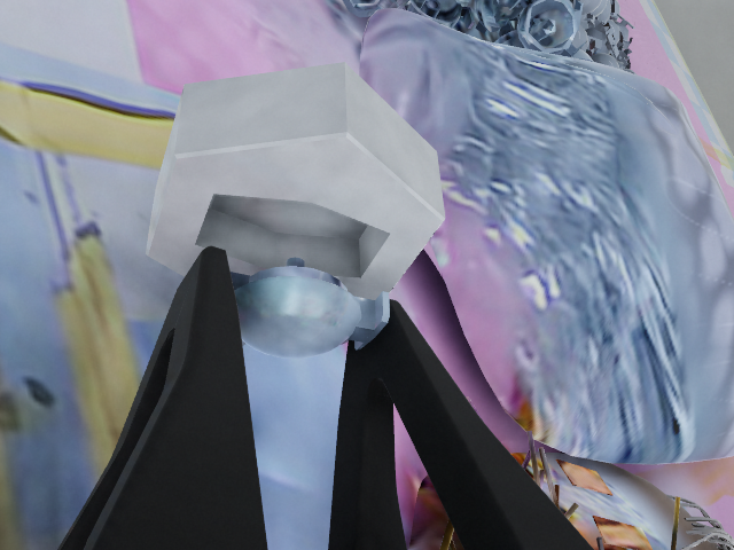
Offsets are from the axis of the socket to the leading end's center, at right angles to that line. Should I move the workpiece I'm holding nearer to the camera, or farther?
I should move it nearer.

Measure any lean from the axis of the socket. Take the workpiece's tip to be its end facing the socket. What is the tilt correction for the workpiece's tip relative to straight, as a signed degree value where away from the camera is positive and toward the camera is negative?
+3°

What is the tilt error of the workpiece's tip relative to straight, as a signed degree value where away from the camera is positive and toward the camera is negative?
-3°

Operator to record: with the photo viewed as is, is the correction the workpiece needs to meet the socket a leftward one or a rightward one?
Leftward
